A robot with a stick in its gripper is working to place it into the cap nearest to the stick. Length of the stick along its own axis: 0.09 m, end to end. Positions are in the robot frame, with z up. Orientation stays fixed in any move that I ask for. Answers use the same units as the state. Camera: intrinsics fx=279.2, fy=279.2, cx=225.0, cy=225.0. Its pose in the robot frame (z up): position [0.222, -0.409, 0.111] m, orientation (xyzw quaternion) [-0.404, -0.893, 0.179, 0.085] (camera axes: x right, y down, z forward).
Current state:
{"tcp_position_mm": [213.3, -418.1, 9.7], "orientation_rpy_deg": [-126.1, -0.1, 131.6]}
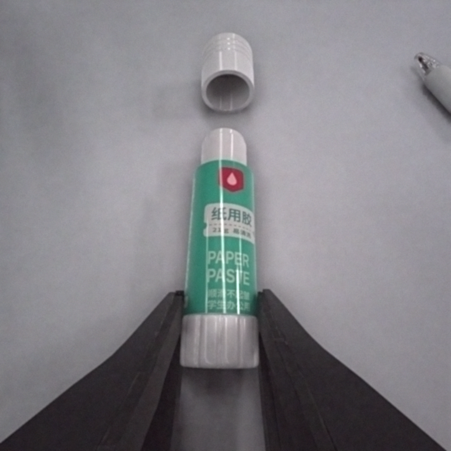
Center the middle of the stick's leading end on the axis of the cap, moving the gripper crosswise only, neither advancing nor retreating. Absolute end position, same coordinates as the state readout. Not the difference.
[212.1, -416.7, 12.1]
